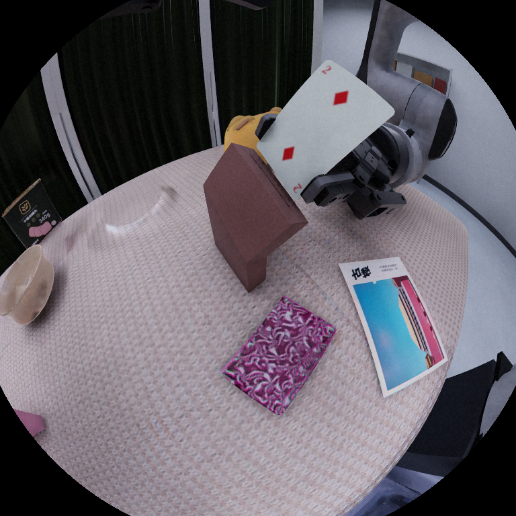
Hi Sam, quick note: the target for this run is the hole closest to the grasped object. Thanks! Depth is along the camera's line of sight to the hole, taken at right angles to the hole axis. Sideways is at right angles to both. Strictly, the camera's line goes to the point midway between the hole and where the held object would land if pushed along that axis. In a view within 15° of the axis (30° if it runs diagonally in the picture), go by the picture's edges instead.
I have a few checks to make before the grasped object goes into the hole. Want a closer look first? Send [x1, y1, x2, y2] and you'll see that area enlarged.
[180, 30, 390, 240]
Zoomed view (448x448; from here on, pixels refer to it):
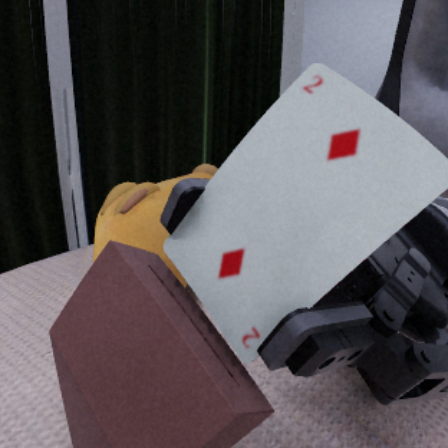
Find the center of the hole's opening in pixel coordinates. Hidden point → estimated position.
[190, 319]
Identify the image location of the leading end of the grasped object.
[200, 300]
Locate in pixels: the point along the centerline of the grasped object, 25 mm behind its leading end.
[247, 248]
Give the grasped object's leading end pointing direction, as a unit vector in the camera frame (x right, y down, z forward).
[-0.53, 0.43, 0.74]
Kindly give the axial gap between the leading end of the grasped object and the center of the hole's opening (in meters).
0.0064 m
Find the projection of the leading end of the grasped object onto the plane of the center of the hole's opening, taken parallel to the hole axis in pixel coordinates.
[188, 313]
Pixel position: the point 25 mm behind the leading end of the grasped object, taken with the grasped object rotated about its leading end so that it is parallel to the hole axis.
[250, 248]
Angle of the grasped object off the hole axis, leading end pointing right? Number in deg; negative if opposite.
2
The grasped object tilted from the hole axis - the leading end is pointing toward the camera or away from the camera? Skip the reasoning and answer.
away
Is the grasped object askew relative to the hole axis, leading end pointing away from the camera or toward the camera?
away
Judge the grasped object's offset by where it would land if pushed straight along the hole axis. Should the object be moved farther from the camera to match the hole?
No
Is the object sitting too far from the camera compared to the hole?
Yes
